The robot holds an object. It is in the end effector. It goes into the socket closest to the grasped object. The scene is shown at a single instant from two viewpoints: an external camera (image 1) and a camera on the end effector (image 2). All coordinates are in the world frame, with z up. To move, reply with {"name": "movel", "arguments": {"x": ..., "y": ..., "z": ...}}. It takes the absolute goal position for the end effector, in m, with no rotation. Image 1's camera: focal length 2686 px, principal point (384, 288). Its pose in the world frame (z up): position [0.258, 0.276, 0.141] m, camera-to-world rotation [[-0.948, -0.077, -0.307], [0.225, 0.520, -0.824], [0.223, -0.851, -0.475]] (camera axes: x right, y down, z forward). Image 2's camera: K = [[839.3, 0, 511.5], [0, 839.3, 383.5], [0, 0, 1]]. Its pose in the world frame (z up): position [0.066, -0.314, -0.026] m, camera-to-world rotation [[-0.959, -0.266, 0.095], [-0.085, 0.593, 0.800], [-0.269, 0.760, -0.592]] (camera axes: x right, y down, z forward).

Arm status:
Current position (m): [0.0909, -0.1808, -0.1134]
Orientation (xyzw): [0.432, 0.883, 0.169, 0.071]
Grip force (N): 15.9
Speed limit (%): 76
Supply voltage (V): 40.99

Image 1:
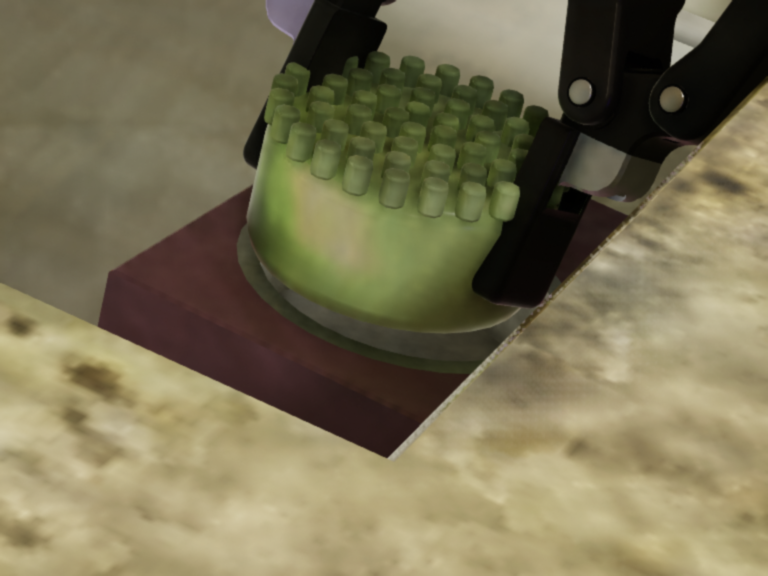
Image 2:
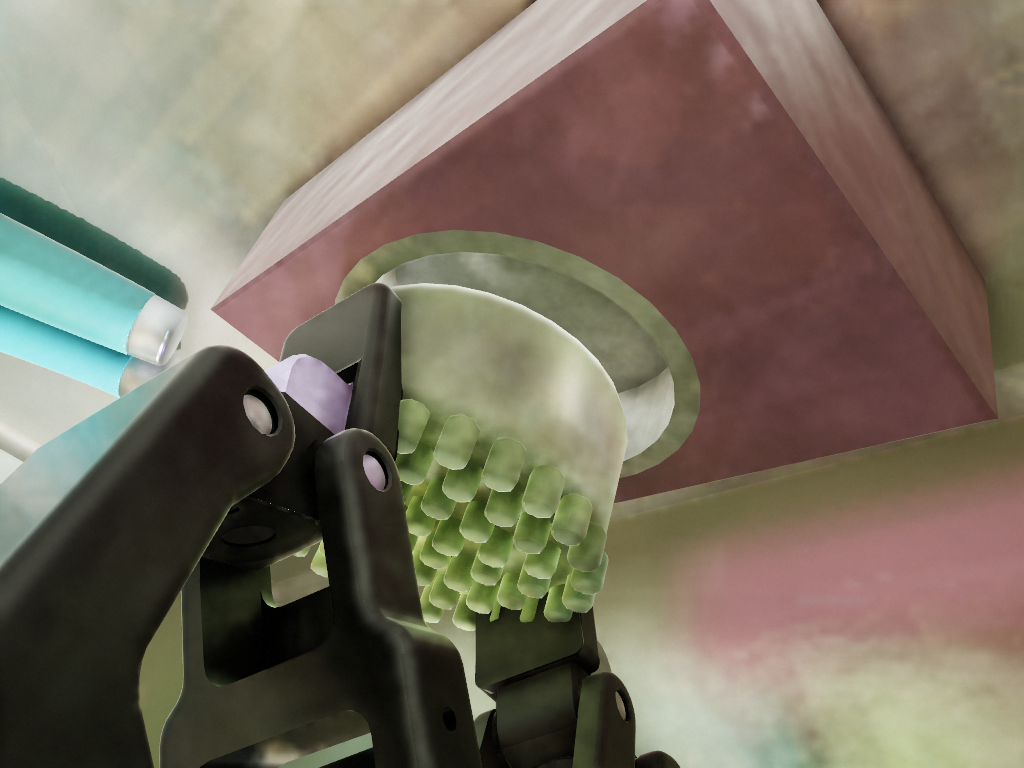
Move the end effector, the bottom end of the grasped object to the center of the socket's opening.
{"name": "movel", "arguments": {"x": 0.0851, "y": -0.1833, "z": -0.1174}}

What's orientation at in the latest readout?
[0.432, 0.883, 0.169, 0.071]
